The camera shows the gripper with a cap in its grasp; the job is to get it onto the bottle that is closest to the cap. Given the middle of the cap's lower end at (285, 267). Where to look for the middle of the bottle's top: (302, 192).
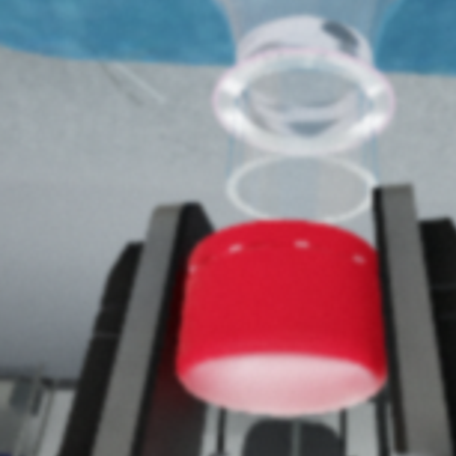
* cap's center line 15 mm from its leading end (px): (282, 371)
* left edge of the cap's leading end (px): (190, 266)
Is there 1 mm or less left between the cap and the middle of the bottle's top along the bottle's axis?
no
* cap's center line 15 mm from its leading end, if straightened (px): (281, 373)
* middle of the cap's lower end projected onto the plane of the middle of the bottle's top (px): (287, 210)
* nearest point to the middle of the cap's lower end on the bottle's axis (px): (301, 251)
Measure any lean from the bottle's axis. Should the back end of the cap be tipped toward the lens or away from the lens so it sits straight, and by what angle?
Away from the lens, 5°
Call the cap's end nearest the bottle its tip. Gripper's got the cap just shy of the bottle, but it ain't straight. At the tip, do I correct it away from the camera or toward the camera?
Toward
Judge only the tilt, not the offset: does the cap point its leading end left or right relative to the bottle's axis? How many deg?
left, 1 deg
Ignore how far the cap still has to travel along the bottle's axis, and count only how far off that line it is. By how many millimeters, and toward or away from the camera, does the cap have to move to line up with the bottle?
6.7 mm toward the camera.
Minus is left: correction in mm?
2.4 mm
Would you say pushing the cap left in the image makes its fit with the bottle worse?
Yes
